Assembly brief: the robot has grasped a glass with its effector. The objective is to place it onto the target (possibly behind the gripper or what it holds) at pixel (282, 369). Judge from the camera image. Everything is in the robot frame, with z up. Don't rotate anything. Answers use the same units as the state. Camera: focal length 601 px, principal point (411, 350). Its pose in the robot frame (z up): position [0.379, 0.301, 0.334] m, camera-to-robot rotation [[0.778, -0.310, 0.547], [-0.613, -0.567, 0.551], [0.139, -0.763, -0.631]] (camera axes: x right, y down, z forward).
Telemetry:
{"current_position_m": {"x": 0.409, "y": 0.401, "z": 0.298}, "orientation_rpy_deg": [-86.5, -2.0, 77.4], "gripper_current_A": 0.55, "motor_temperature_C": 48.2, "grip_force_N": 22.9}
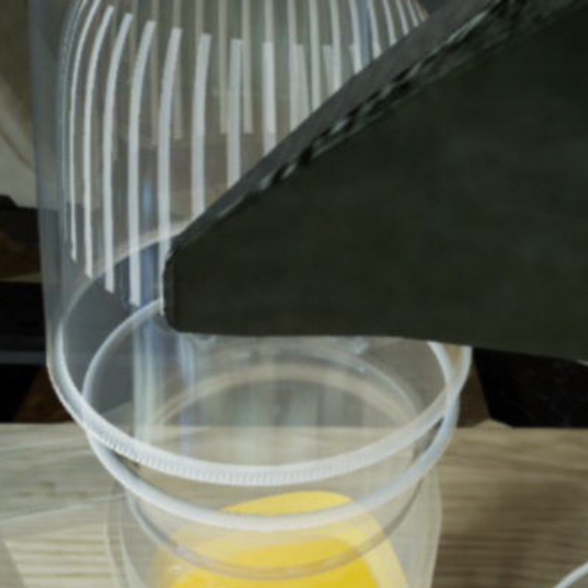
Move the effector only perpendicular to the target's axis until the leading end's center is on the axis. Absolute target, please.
{"x": 0.404, "y": 0.389, "z": 0.298}

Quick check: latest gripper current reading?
0.55 A
